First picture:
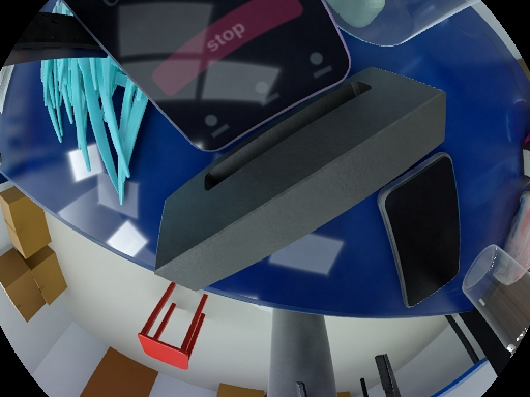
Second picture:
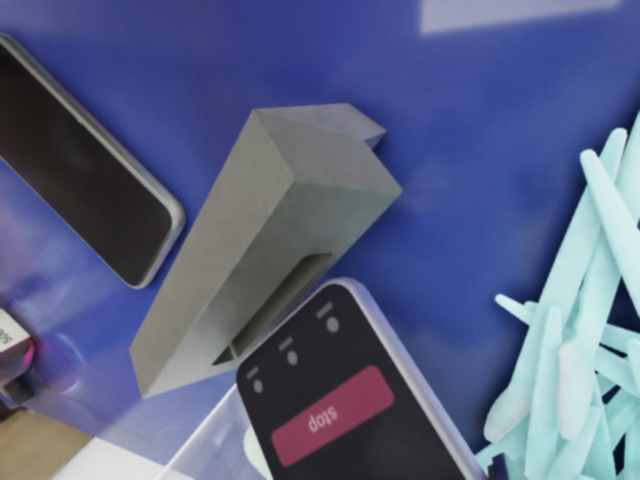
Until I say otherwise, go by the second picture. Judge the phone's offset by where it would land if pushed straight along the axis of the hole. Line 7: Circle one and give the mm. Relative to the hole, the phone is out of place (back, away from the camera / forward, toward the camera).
Back, away from the camera, 7.5 mm
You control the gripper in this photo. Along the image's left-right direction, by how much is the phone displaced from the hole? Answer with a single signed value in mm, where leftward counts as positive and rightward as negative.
-6.3 mm
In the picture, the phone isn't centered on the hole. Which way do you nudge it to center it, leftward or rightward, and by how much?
Leftward, 6.3 mm
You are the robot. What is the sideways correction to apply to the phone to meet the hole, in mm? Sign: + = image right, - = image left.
-6.3 mm
